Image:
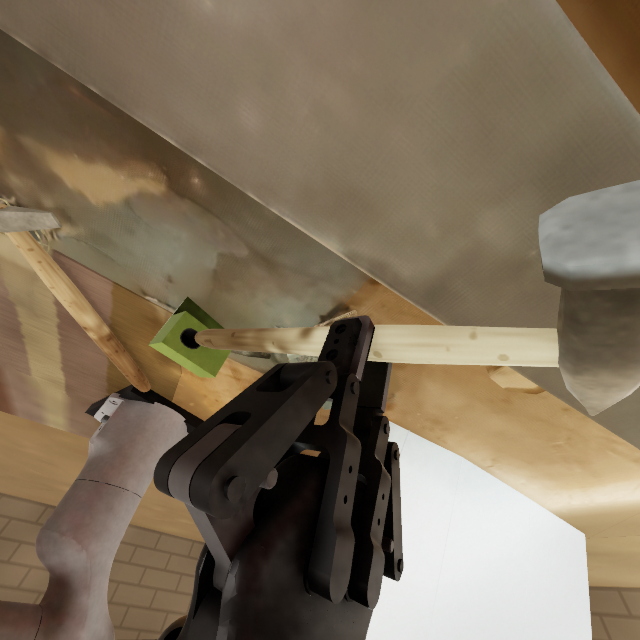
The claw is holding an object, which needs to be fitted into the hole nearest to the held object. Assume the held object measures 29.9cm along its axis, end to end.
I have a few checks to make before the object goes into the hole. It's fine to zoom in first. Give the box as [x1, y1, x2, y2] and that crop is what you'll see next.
[130, 280, 240, 390]
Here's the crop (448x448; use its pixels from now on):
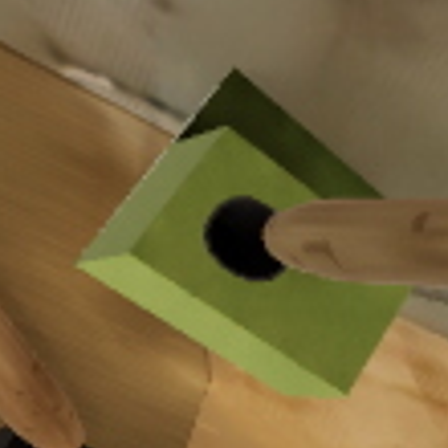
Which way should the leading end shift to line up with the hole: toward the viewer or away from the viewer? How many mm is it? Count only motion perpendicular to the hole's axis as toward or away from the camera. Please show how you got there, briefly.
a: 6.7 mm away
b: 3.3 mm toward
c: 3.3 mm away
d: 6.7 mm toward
Leading end at (293, 238), hole at (251, 239)
Gap along the axis ≈ 37.2 mm
Pushed straight in, it lands at (227, 250)
Its miss has a component of 25.0 px toward the viewer
Scale that way ≈ 3.73 px/mm
Offset = 25.0 / 3.73 = 6.7 mm
Final answer: a
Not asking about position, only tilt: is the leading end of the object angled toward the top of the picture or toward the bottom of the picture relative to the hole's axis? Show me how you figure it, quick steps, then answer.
Leading end at (293, 238)
50 mm back along its center line: (404, 241)
If it were straight, that would be at (402, 220)
The difference has a component of 21.3 px toward the bottom of the picture
At about 4.54 px/mm, that's 21.3 / 4.54 = 4.7 mm
Its rear end leans asin(4.7 / 50) = 5° that way, so its leading end points toward the top of the picture
Final answer: Up
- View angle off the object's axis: 27 degrees
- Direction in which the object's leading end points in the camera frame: [-0.77, 0.03, 0.64]
